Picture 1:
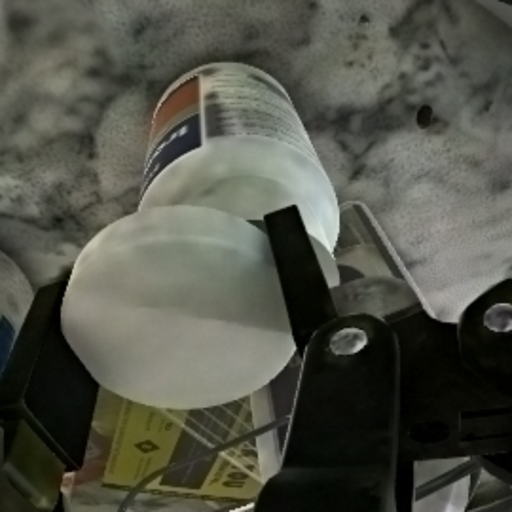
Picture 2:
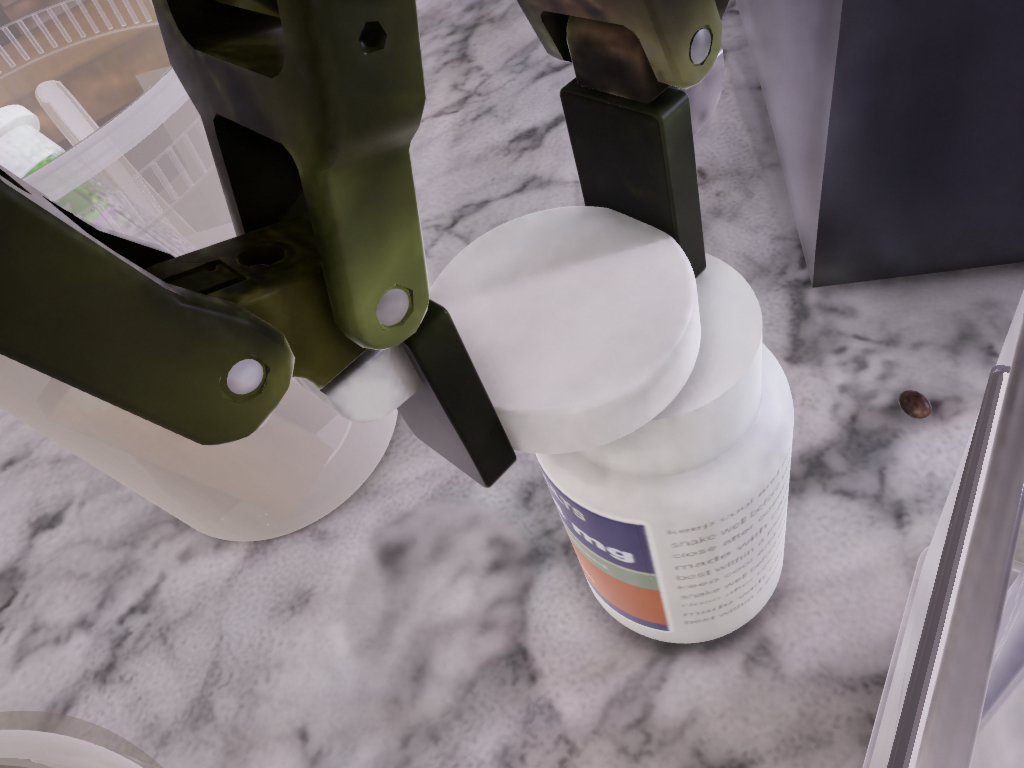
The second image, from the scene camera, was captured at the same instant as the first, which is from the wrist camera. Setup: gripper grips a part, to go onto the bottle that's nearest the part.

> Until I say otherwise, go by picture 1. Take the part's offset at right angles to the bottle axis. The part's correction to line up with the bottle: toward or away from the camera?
Away
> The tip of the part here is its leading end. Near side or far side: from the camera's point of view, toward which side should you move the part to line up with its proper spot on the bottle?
Far side
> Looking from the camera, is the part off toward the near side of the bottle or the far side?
Near side
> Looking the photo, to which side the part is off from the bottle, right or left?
Left
